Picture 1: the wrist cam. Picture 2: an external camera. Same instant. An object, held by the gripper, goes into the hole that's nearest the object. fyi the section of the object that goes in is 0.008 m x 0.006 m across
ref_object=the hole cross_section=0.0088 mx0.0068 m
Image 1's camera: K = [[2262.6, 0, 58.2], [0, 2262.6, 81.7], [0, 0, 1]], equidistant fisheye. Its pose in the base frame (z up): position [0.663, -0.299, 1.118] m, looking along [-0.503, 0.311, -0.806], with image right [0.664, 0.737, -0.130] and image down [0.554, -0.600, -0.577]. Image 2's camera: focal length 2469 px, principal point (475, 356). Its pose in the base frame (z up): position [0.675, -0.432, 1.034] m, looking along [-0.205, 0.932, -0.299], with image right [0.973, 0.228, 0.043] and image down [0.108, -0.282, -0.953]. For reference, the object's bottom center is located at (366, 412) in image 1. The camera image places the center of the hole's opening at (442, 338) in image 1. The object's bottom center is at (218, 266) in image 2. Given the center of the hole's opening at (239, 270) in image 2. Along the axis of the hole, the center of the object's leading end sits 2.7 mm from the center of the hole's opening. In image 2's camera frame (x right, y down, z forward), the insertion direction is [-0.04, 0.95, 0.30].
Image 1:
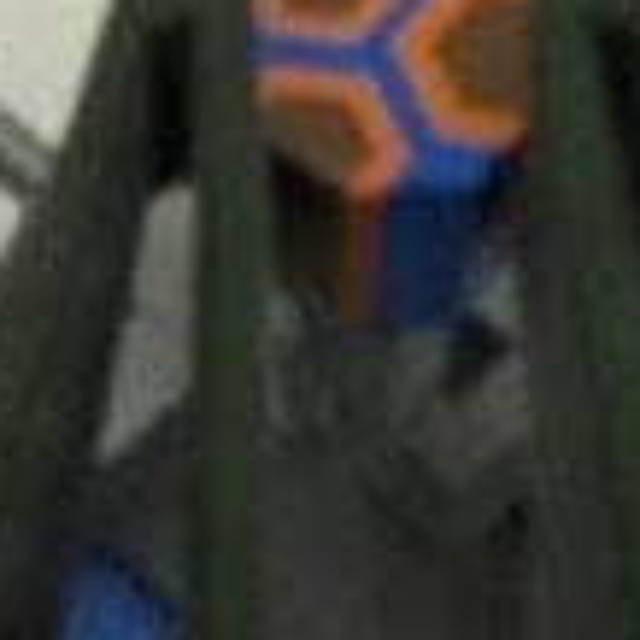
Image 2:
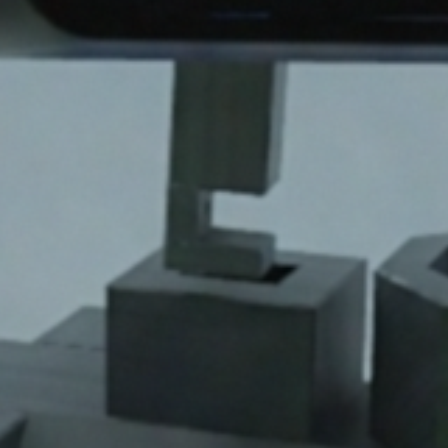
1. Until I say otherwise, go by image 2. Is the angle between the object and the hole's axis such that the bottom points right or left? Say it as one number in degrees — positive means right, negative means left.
-3
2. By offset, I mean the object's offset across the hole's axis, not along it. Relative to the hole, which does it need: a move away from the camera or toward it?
away
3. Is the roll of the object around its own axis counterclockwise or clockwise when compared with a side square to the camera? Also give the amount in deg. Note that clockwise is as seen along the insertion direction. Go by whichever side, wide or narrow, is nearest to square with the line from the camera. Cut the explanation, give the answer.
Clockwise, 12°
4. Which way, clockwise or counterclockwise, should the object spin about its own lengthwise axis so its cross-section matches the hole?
Clockwise
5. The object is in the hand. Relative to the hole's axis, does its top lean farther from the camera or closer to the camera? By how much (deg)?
0°
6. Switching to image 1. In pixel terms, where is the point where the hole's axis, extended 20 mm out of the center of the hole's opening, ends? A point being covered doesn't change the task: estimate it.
(446, 184)
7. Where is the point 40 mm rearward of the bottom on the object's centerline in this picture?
(388, 79)
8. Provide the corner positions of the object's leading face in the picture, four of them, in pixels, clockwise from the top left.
(347, 349), (440, 413), (386, 477), (292, 410)
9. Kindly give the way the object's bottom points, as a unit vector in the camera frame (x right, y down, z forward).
[0.09, 0.56, 0.82]
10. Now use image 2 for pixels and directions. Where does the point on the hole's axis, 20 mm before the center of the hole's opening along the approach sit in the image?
(243, 34)
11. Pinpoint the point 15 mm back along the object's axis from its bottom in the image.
(230, 83)
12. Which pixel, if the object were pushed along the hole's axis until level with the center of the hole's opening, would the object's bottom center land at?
(218, 299)
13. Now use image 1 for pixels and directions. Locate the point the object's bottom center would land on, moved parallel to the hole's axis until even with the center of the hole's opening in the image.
(366, 430)
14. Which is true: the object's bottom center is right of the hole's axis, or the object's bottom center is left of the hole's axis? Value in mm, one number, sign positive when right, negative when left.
-5
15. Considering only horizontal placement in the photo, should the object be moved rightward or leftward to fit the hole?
It should be moved rightward.
